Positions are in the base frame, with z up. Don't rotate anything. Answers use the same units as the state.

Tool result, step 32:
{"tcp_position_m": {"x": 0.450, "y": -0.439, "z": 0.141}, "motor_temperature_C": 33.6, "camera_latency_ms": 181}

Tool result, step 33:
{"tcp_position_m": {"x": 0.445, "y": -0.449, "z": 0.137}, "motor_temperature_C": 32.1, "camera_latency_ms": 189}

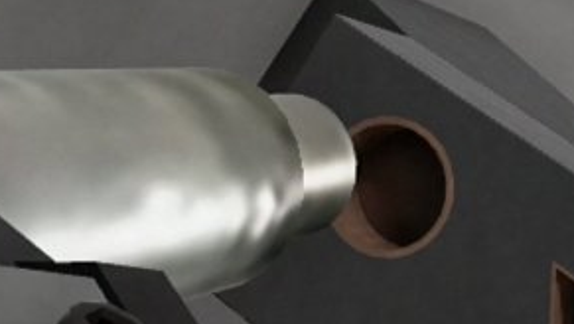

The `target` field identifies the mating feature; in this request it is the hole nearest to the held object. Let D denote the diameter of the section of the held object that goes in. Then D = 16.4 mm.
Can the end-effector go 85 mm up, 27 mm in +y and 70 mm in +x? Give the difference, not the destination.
{"x": 0.070, "y": 0.027, "z": 0.085}
